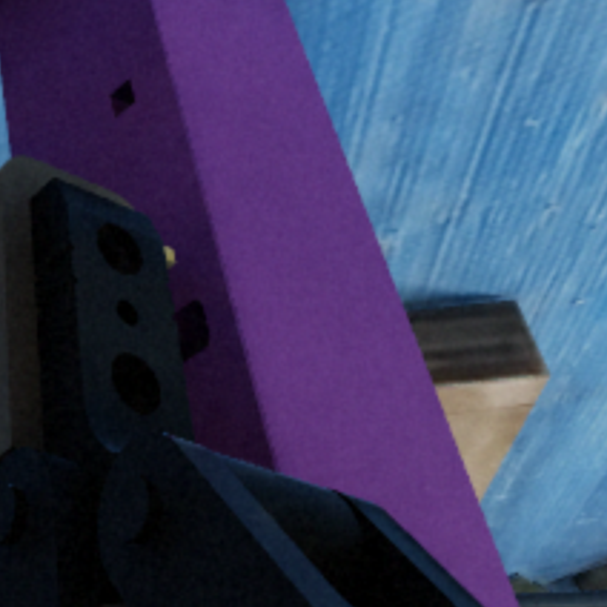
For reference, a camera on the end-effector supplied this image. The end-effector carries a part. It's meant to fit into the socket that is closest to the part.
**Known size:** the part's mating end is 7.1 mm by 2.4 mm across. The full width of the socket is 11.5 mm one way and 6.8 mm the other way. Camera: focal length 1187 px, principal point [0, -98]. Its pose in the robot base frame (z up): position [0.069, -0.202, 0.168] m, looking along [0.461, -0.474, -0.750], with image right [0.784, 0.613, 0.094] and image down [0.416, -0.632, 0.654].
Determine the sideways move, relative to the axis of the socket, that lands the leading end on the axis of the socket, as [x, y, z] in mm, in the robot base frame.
[0.0, -2.2, 9.0]
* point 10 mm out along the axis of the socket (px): [120, 320]
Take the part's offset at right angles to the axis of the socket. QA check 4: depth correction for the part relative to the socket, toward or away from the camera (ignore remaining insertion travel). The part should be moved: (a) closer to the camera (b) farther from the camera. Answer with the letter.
a
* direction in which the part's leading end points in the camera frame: [0.83, 0.38, 0.41]
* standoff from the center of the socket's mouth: 1.7 mm
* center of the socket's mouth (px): [175, 339]
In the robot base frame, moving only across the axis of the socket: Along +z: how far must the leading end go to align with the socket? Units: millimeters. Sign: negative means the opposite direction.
9.0
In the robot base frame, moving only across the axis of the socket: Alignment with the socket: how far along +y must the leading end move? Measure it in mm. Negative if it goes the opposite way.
-2.2
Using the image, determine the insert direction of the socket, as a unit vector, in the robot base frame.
[1.00, 0.00, 0.00]
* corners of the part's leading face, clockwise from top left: [147, 268], [180, 249], [182, 266], [148, 284]
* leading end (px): [164, 267]
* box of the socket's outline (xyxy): [142, 295, 212, 383]
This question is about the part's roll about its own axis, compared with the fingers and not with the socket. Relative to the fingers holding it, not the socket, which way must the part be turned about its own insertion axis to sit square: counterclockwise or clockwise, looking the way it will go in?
Counterclockwise
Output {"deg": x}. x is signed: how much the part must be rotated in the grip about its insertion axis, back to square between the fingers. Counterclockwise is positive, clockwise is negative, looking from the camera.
{"deg": 8}
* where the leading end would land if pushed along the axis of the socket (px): [173, 270]
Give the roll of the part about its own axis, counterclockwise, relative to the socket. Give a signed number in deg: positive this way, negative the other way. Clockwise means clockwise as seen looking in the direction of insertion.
-9
